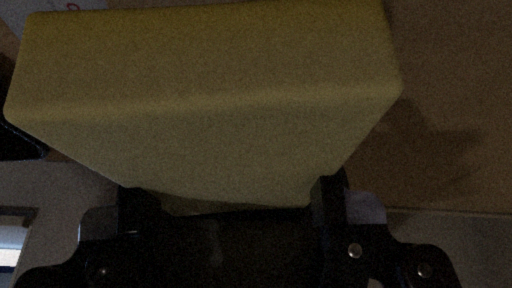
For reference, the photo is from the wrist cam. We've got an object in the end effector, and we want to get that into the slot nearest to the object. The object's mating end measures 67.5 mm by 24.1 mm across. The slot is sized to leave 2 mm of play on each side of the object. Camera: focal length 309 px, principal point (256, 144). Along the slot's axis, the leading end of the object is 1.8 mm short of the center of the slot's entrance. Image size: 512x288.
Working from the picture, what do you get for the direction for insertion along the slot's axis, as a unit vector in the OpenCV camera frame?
[0.01, 0.44, 0.90]

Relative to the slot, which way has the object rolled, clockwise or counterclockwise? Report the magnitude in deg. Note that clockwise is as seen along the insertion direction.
counterclockwise, 6°

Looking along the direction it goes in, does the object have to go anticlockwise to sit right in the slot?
No

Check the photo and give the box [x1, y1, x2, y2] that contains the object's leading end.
[173, 164, 305, 216]

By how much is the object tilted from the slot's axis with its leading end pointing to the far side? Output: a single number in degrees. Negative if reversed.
5

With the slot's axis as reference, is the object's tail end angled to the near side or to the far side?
near side

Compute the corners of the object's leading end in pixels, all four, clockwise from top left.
(174, 172), (300, 164), (305, 208), (173, 216)

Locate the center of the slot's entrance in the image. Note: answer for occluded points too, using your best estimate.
(233, 192)

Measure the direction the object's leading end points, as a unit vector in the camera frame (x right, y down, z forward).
[0.01, 0.36, 0.93]

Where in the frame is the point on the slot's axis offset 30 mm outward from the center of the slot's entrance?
(228, 171)

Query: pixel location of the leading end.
(238, 189)

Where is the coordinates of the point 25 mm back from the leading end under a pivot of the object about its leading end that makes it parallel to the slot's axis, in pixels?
(235, 172)

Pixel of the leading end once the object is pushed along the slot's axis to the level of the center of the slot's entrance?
(238, 190)

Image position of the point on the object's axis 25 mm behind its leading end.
(234, 177)

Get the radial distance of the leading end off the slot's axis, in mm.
3.0 mm
